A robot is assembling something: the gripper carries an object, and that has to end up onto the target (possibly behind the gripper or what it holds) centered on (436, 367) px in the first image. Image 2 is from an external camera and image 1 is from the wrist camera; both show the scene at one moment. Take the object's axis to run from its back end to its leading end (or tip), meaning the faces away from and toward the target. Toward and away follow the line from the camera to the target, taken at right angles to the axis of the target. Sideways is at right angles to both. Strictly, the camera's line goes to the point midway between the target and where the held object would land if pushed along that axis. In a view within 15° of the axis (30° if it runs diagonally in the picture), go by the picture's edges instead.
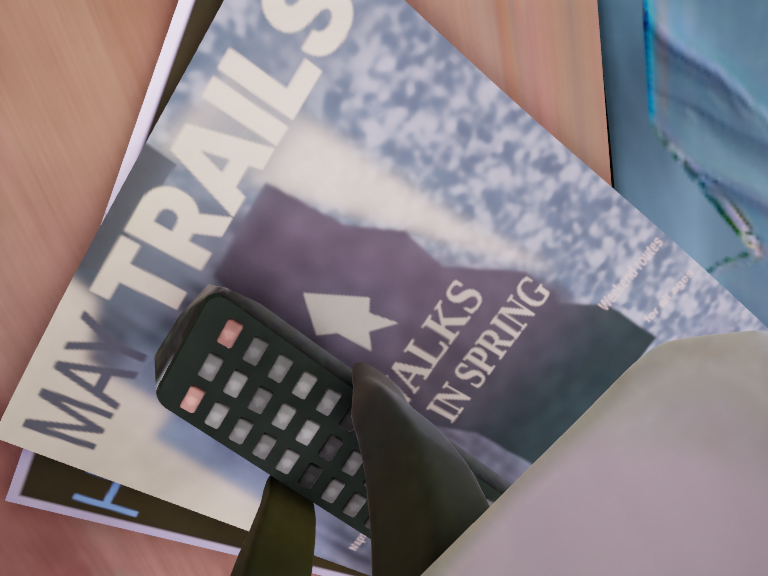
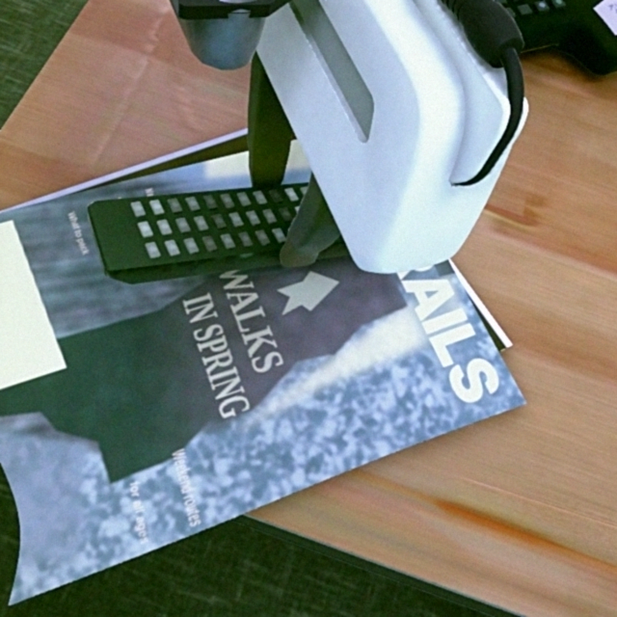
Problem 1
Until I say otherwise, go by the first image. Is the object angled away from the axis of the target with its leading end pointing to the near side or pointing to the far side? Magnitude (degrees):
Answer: 8° to the far side
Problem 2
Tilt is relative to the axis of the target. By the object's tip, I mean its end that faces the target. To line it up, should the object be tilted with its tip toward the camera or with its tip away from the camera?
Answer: Tilt it 8° with its tip toward the camera.
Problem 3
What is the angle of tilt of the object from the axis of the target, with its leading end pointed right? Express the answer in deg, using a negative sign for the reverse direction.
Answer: 12
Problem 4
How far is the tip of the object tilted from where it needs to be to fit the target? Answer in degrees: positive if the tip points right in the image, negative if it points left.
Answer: +12°
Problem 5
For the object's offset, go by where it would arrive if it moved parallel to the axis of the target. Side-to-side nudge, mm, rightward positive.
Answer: 36.2 mm
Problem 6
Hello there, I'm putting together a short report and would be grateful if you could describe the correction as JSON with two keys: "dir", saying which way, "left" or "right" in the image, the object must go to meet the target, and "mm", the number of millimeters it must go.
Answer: {"dir": "right", "mm": 36.2}
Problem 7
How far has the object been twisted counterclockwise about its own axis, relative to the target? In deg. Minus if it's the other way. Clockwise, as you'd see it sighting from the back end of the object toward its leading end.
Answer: -2
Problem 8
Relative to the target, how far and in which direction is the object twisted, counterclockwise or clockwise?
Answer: It's twisted 2° clockwise.
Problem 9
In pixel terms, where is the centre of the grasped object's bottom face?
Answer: [374, 444]
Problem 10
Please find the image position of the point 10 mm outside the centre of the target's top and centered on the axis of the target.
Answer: [444, 379]
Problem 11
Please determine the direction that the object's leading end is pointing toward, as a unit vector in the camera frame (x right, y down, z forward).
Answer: [0.01, -0.29, 0.96]
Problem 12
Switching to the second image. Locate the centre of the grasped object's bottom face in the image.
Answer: [248, 239]
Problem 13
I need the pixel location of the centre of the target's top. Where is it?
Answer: [232, 316]
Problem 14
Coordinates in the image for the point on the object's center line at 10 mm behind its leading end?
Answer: [251, 228]
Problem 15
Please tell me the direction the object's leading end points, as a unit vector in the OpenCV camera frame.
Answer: [-0.28, 0.52, 0.81]
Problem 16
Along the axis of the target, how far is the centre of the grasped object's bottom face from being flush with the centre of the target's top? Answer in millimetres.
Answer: 28.0 mm
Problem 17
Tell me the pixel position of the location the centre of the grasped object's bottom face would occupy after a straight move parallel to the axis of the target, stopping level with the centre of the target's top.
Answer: [247, 261]
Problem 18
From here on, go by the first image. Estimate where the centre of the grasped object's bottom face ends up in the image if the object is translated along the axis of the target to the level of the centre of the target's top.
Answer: [360, 405]
